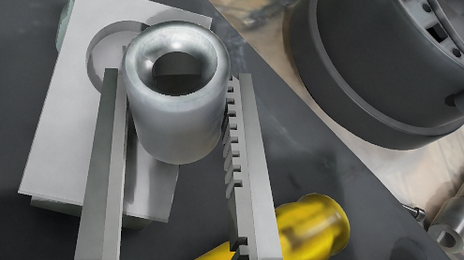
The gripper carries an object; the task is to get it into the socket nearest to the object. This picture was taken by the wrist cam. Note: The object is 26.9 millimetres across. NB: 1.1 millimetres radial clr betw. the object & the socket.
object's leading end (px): (179,124)
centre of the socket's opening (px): (129,61)
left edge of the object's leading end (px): (135,126)
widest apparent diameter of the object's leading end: 86 px
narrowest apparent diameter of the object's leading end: 76 px
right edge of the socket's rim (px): (173,63)
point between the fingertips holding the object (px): (177,86)
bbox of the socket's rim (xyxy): [85, 20, 172, 103]
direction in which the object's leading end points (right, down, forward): [-0.03, 0.50, 0.86]
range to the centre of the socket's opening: 15.4 cm
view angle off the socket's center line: 15.1°
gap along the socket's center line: 10 mm
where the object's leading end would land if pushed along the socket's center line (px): (175,127)
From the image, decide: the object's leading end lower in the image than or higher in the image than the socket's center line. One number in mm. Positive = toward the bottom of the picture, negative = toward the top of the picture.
22
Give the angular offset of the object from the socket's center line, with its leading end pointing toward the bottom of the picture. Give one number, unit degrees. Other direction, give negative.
19.6
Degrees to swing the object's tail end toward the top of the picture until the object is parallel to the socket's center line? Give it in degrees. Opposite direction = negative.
-19.6
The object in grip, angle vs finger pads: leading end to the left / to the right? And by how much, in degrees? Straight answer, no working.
5.5° right
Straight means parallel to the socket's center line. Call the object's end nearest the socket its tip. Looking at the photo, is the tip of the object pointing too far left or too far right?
It's pointing too far right.
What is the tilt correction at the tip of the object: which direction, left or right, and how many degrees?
Left, 9.4°
